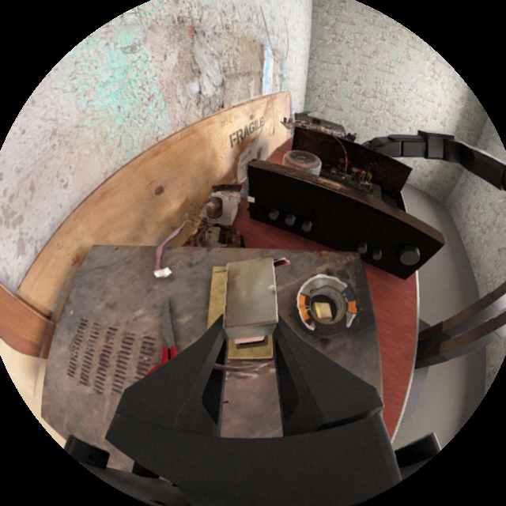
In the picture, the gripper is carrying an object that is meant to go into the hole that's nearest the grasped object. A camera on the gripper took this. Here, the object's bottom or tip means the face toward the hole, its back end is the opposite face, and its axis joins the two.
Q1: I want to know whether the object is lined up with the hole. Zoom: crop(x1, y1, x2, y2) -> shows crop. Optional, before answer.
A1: crop(210, 260, 310, 360)
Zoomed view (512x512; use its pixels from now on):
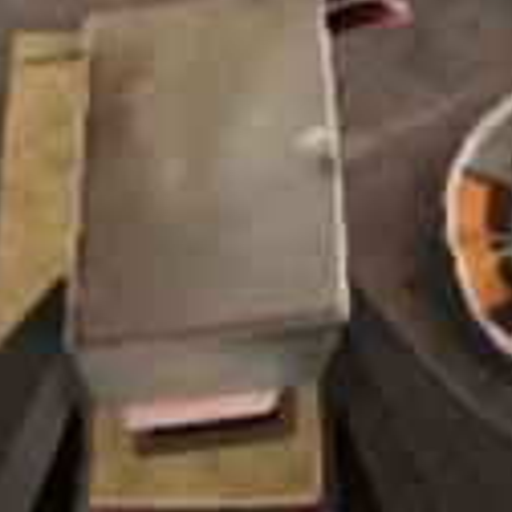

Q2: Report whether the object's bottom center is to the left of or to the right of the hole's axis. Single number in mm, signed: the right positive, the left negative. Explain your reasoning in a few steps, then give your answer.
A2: Bottom at (199,306), hole at (214,326)
Gap along the axis ≈ 24.6 mm
Pushed straight in, it lands at (201,344)
Its miss has a component of 12.9 px to the left
Scale that way ≈ 5.86 px/mm
Offset = 12.9 / 5.86 = 2.2 mm
=> -2.2

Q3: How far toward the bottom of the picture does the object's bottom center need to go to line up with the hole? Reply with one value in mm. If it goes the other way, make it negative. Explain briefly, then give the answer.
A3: Bottom at (199,306), hole at (214,326)
Gap along the axis ≈ 24.6 mm
Pushed straight in, it lands at (201,344)
Its miss has a component of 18.3 px toward the bottom of the picture
Scale that way ≈ 5.54 px/mm
Offset = 18.3 / 5.54 = 3.3 mm
=> -3.3
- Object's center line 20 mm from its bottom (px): (195,259)
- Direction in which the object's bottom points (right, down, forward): [0.00, 0.62, 0.79]
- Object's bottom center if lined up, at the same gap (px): (214,285)
